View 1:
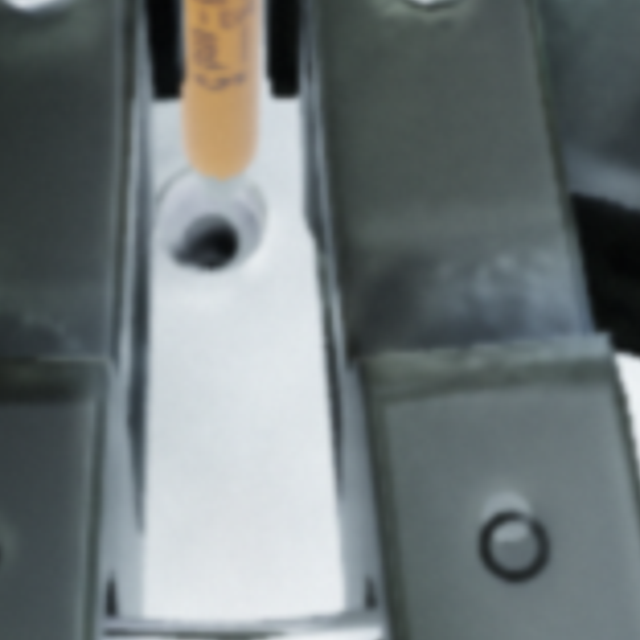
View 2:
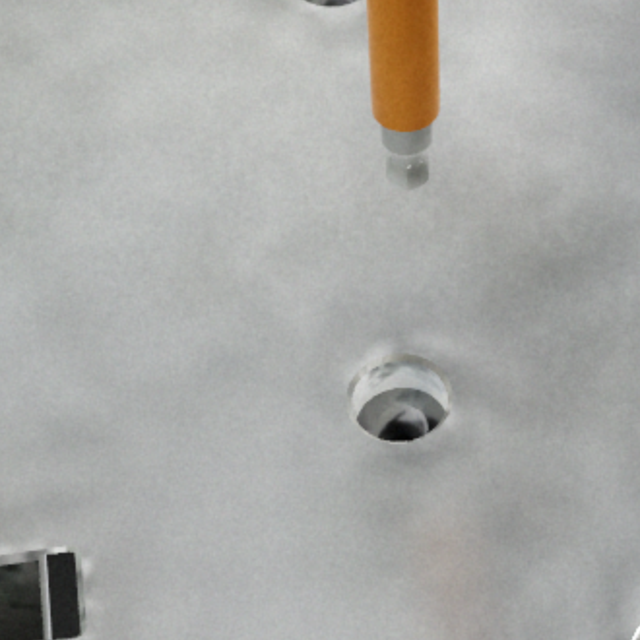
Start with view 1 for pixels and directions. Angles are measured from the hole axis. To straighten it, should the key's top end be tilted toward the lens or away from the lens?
Away from the lens, 5 degrees.
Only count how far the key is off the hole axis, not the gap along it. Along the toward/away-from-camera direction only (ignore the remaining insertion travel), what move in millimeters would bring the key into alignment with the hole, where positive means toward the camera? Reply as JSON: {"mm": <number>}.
{"mm": -9.9}
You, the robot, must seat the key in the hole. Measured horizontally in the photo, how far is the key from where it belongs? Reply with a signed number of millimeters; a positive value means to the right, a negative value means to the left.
+1.4 mm
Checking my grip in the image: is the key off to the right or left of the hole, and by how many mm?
Right, 1.4 mm
